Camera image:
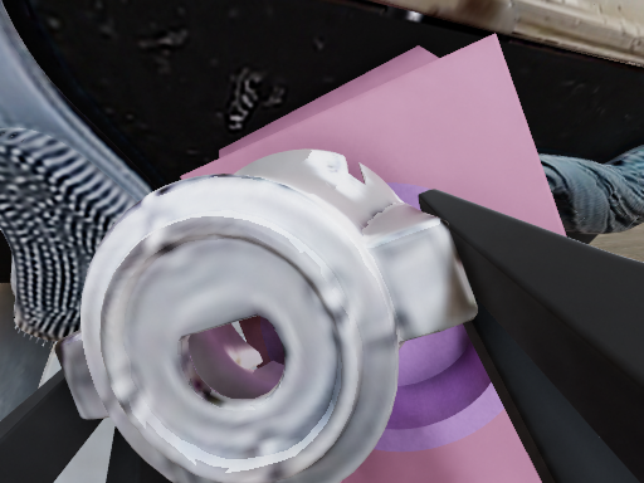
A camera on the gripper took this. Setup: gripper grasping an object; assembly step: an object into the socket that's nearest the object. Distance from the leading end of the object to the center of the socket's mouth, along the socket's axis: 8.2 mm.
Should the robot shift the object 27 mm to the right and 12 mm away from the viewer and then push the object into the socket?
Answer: Yes. It's already straight, so go ahead.
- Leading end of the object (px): (308, 266)
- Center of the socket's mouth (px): (387, 322)
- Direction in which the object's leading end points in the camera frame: [0.16, -0.12, 0.98]
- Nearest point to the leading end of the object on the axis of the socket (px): (388, 333)
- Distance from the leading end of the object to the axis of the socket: 29 mm
